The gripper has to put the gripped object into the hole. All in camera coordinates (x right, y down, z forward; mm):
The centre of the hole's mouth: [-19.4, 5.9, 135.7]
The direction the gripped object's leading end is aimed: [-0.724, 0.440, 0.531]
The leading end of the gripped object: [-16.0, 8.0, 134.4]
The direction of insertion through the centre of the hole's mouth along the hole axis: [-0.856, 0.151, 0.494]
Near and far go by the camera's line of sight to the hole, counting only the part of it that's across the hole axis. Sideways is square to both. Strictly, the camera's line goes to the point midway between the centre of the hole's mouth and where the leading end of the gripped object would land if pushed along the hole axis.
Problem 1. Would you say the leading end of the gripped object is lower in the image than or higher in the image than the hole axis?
lower

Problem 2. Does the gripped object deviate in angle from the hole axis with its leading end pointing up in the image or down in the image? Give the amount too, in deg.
18 deg down

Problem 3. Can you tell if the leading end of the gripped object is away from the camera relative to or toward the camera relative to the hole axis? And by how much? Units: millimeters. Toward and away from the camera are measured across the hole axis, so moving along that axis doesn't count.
0.4 mm away

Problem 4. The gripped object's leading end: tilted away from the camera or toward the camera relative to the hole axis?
away
